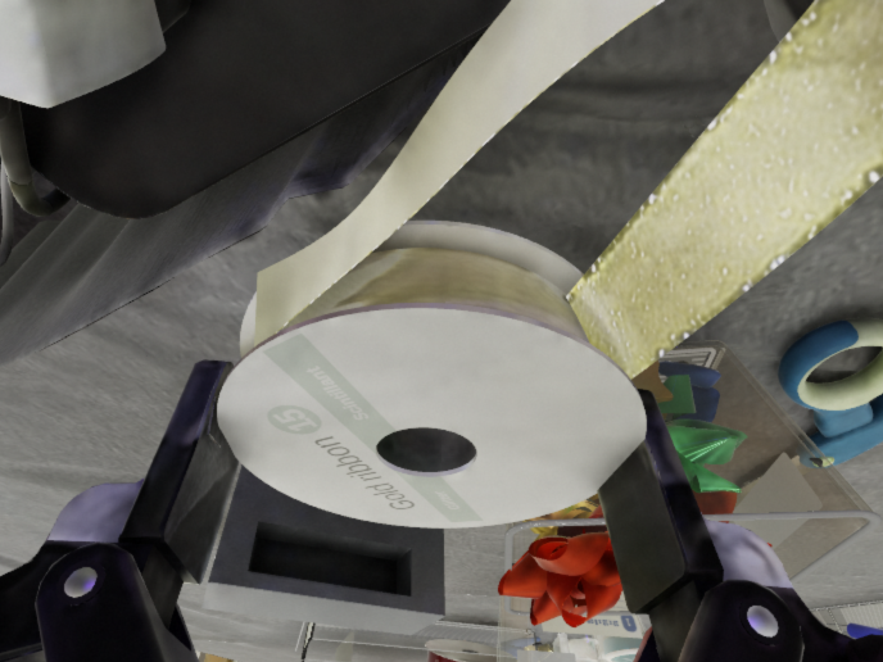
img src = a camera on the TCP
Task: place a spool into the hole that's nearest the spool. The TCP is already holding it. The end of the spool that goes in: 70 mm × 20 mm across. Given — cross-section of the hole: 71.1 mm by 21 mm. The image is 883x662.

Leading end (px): (365, 486)
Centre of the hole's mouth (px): (335, 558)
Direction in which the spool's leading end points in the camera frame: [-0.38, 0.57, 0.73]
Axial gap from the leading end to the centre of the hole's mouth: 89.8 mm
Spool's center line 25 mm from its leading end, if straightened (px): (396, 442)
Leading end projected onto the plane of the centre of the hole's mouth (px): (299, 577)

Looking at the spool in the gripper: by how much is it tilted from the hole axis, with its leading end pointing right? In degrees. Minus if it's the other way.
-1

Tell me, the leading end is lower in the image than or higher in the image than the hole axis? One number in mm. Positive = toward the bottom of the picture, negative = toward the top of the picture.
9.4

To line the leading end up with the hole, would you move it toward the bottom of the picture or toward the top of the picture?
Up

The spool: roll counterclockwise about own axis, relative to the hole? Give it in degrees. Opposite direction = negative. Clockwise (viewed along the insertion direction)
0

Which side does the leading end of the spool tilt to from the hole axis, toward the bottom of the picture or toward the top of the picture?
Up
